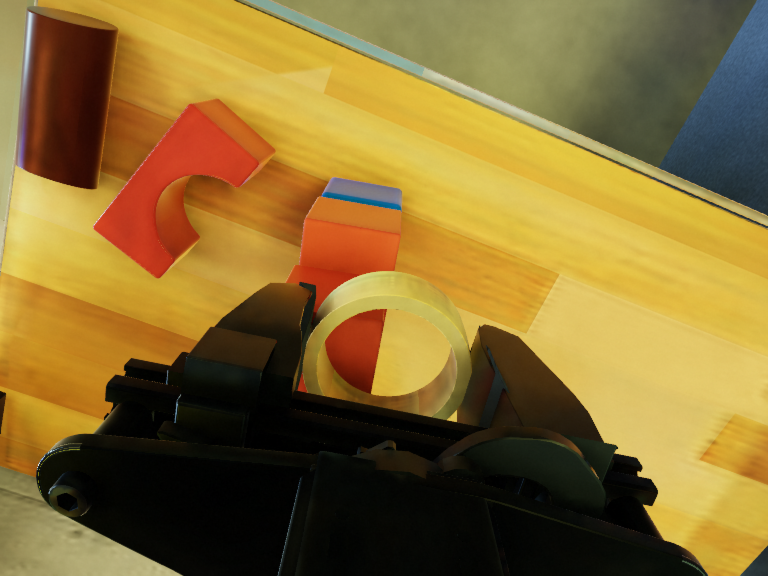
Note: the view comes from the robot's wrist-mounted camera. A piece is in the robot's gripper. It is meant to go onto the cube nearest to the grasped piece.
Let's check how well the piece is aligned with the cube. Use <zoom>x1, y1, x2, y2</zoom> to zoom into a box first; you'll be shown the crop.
<zoom>230, 120, 650, 540</zoom>
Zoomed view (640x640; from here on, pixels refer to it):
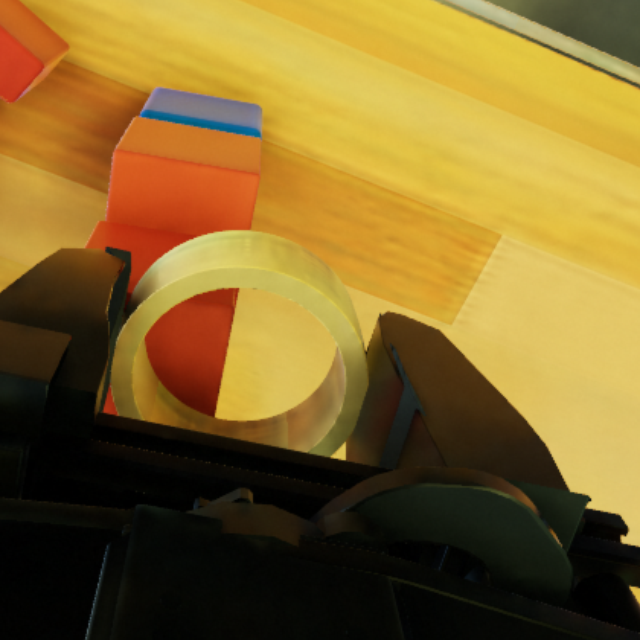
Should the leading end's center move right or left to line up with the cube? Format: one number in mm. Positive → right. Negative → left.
-16.5
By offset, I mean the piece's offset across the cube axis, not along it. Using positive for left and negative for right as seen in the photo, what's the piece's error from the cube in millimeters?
-16.5 mm
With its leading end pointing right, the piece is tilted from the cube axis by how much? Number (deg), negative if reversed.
0
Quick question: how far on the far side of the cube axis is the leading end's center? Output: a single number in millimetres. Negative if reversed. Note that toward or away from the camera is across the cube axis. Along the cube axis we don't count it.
-9.2
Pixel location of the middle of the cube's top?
(140, 368)
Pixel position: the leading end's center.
(240, 339)
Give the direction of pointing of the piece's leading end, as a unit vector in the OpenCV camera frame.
[0.03, -0.39, 0.92]
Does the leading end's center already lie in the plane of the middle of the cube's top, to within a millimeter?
yes
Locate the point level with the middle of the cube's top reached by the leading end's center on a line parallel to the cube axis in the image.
(240, 337)
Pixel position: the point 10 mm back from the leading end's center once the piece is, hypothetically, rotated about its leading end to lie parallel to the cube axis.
(239, 368)
